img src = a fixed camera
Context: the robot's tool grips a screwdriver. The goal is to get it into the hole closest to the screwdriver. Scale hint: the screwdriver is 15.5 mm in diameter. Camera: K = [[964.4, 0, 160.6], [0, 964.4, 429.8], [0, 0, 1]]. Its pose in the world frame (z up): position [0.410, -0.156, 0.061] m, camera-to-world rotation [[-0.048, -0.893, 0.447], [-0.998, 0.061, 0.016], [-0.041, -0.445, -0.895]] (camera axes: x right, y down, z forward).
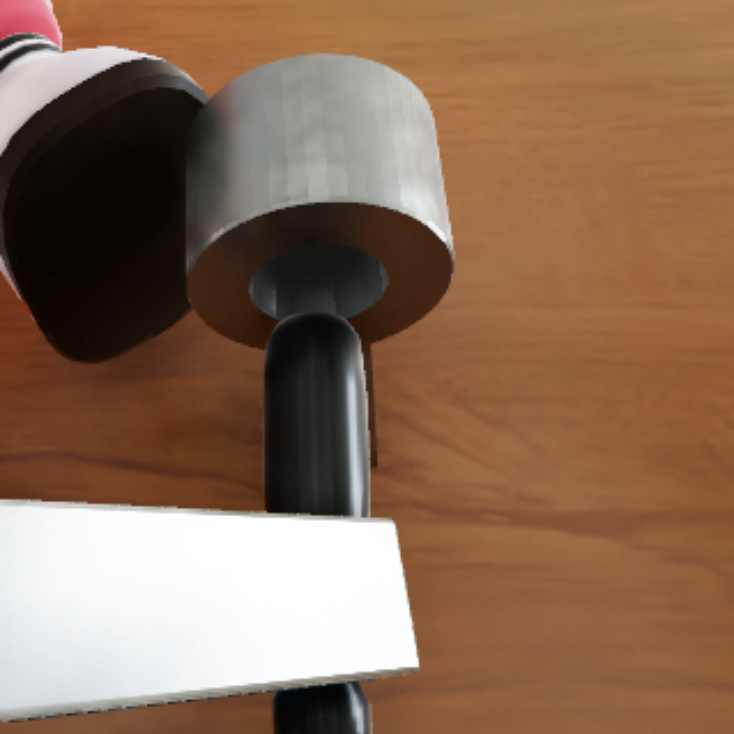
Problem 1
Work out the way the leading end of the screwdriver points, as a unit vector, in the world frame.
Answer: [0.99, -0.09, 0.04]
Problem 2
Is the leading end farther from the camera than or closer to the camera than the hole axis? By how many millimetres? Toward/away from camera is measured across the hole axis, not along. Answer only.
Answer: Farther, 9.7 mm
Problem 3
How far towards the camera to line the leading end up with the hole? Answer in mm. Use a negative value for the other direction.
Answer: 9.7
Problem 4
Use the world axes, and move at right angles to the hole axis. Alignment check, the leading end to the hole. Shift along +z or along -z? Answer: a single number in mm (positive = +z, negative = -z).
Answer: 9.8
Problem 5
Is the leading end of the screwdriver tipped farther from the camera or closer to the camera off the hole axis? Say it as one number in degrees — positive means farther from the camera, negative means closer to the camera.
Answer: -2
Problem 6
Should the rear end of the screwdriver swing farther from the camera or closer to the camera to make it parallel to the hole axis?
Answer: Closer
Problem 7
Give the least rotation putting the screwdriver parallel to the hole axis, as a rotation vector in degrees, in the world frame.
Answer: [0, 2, 2]
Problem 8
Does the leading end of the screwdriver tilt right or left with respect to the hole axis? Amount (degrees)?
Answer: Right, 2°
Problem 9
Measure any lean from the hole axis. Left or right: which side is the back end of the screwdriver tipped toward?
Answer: Left
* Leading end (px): (312, 324)
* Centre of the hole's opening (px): (318, 286)
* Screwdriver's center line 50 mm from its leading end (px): (319, 647)
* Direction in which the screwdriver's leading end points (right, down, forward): [0.04, -0.91, 0.40]
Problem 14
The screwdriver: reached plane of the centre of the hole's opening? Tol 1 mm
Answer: Yes
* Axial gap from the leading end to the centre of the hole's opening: 0.2 mm
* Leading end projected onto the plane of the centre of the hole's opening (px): (312, 323)
